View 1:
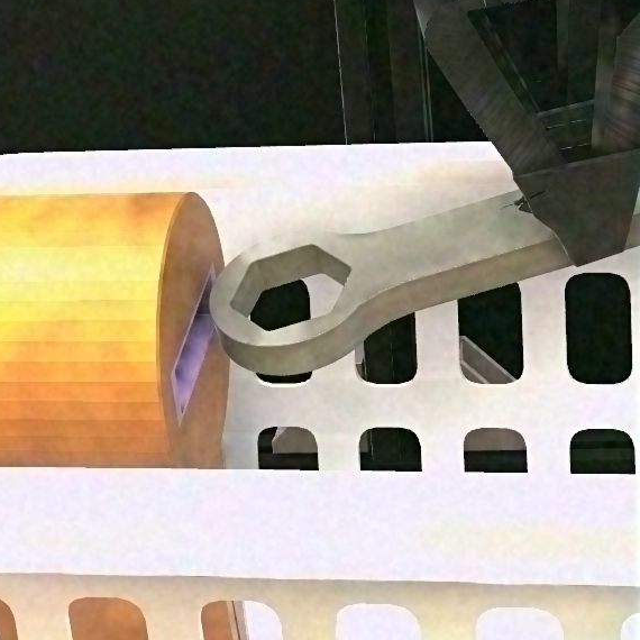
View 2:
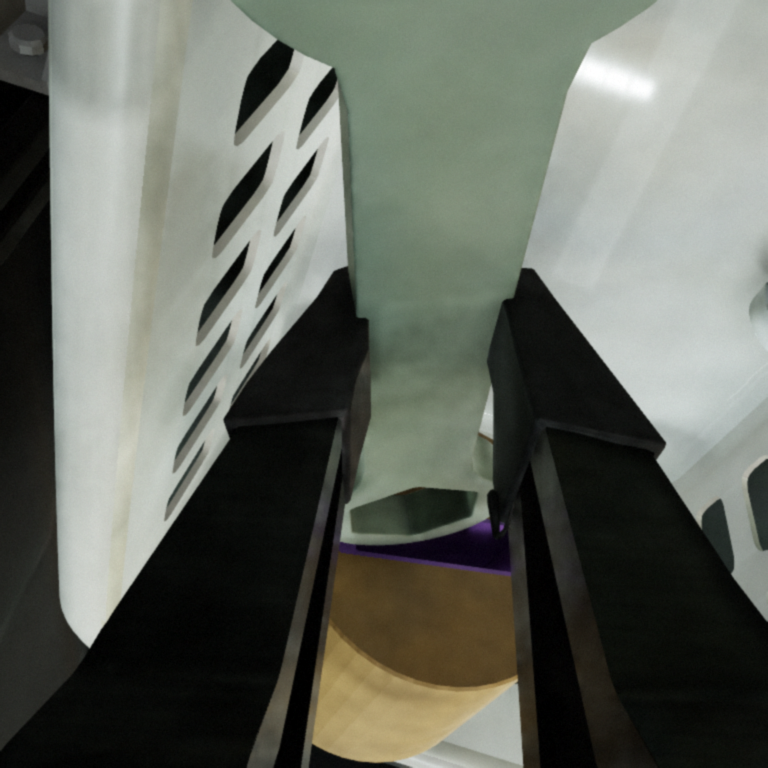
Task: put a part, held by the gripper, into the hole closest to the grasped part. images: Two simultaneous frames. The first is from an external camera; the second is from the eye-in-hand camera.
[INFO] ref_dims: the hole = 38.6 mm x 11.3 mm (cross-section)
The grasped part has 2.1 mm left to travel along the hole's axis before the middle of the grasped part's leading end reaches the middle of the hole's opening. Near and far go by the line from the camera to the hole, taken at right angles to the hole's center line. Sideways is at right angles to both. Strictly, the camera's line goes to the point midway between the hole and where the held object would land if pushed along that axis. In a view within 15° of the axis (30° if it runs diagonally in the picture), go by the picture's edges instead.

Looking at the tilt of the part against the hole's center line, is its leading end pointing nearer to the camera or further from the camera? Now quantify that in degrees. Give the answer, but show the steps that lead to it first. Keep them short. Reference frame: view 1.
If it were straight, the part would be seen about 77° from end-on
It's seen about 85° from end-on
Its tail end leans 85 - 77 = 8° further from the camera, so its leading end points nearer to the camera
=> Nearer, 8°
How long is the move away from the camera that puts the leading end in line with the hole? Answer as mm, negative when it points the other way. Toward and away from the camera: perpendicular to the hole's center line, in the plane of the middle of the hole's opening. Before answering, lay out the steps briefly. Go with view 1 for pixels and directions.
View 1: leading end at (214, 325), hole at (196, 342)
View 2: leading end at (405, 522), hole at (441, 538)
Let g be the gap along the axis, d the offset away from view 1's camera, and s the offset downward in view 1
s ≈ -3.7 mm
In view 1 it looks 4.0 mm out along the axis: 0.97 g + 0.24 d = 4.0
In view 2 it looks -8.2 mm across the axis (right is positive): -1.0 d - 0.03 s = -8.2
Solving: g = 2.1 mm, d = 8.3 mm
=> -8.3
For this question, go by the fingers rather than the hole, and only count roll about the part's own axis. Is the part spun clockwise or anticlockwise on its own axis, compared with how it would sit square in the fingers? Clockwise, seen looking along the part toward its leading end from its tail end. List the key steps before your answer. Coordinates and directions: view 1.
Across its leading end, its midline runs from (209, 309) to (220, 340)
Square in the fingers, that would run from (208, 307) to (221, 342)
So it's rolled about 11° anticlockwise
=> Anticlockwise
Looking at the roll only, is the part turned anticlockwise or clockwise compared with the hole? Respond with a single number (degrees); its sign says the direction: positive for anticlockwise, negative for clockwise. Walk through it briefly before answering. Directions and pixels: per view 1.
Across its leading end, its midline runs from (209, 309) to (220, 340)
Matched to the hole, that would run from (208, 307) to (220, 342)
So it's rolled about 10° anticlockwise
=> 10
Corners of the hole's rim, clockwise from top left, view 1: (210, 273), (217, 315), (182, 414), (174, 370)
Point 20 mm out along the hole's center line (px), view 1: (286, 341)
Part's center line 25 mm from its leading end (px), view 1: (324, 293)
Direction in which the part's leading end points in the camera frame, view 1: [-0.95, 0.28, 0.13]
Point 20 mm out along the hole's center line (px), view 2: (475, 494)
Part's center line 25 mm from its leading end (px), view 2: (410, 479)
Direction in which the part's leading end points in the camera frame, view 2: [-0.02, 0.47, 0.88]
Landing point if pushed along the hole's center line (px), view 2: (402, 526)
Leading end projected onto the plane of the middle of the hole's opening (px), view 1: (205, 325)
